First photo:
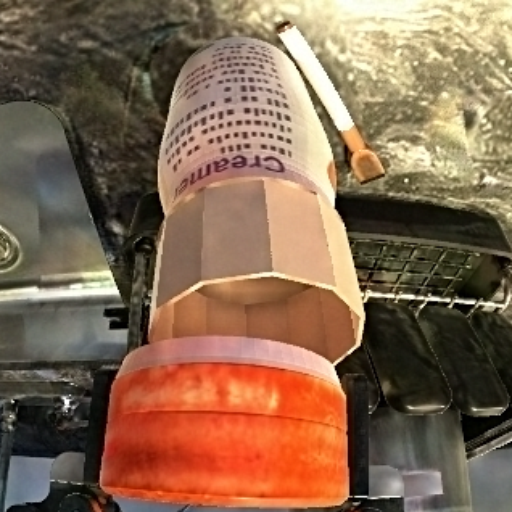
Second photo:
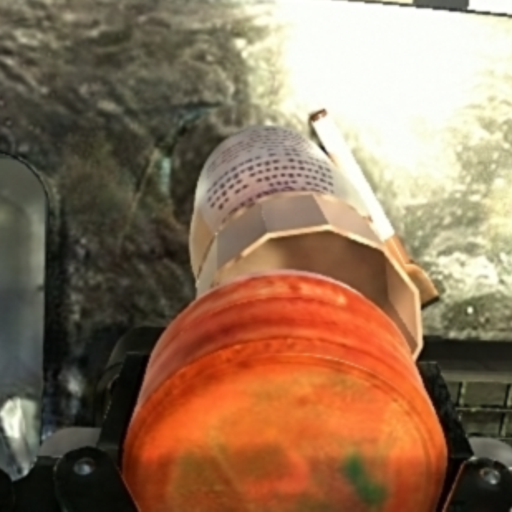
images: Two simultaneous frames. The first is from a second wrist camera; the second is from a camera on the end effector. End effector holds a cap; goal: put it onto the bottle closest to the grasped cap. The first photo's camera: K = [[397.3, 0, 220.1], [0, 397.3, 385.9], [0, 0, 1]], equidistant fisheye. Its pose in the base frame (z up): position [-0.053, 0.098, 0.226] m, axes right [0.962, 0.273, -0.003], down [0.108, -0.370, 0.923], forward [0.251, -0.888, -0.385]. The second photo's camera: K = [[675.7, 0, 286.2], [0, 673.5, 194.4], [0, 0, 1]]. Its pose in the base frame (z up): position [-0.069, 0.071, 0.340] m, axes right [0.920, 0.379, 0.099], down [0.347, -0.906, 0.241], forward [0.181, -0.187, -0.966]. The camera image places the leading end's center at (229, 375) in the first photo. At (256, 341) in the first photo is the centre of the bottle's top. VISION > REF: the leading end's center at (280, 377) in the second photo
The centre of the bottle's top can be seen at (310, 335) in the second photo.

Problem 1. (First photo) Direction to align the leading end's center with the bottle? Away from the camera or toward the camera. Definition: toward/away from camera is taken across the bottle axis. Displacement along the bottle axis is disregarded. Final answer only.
Toward
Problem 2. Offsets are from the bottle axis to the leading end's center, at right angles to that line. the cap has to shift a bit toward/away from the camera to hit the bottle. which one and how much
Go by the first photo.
toward, 9 mm
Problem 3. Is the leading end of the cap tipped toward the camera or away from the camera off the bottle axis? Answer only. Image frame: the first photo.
Toward
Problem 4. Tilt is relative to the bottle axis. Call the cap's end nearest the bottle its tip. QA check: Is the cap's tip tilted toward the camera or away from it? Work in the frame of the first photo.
The tip is tilted 8° toward the camera.
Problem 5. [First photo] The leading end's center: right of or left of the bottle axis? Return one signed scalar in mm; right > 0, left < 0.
-9
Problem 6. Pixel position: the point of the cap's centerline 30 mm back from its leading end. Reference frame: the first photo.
(224, 473)
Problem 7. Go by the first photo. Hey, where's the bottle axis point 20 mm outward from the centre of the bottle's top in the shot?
(259, 404)
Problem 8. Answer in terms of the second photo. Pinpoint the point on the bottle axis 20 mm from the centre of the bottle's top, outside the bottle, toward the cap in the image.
(321, 370)
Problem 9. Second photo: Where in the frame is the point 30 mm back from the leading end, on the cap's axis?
(283, 457)
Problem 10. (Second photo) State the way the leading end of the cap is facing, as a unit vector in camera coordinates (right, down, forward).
[-0.03, -0.37, 0.93]
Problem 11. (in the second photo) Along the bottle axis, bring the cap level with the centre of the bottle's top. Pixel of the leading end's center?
(278, 364)
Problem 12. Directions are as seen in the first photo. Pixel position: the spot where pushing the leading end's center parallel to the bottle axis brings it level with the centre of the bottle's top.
(228, 355)
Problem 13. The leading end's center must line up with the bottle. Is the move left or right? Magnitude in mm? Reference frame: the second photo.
Right, 11 mm
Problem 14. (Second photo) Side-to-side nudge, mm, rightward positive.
11 mm
